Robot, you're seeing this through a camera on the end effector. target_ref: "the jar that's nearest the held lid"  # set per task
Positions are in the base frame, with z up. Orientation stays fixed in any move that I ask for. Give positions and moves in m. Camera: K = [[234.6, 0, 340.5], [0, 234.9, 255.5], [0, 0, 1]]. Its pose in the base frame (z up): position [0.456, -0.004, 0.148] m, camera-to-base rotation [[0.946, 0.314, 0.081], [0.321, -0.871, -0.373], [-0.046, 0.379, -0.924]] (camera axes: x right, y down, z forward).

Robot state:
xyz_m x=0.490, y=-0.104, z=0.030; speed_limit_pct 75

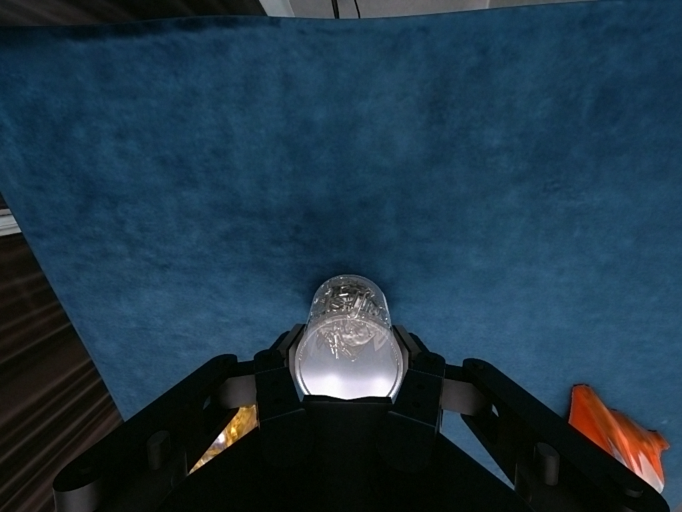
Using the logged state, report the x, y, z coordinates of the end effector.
x=0.490, y=-0.104, z=0.030
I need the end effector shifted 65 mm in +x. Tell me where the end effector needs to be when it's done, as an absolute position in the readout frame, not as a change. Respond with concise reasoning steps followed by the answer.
Now at x=0.490, y=-0.104, z=0.030
Move by x=0.065, y=0.000, z=0.000
x: 0.490 + 0.065 = 0.555
y: -0.104 + 0.000 = -0.104
z: 0.030 + 0.000 = 0.030
Answer: x=0.555, y=-0.104, z=0.030
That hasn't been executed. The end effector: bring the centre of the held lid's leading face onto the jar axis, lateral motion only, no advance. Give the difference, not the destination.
x=-0.001, y=0.003, z=0.000
